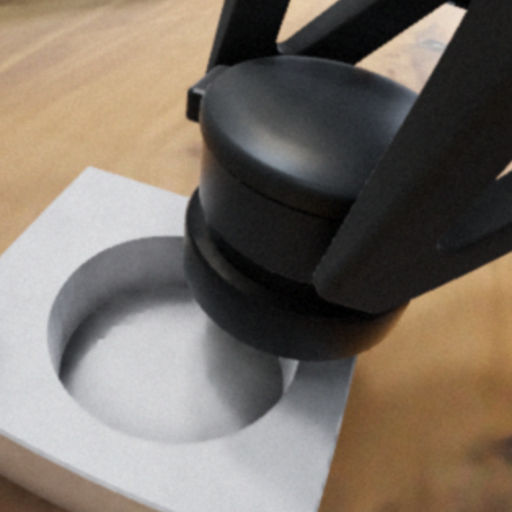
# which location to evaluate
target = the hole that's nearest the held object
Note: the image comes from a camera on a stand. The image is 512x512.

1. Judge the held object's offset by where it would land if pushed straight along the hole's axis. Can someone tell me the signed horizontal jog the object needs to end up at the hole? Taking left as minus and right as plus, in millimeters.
-20 mm
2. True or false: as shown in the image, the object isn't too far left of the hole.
True
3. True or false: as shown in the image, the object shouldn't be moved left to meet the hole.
False
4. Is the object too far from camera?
Yes
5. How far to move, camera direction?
16 mm toward the camera.
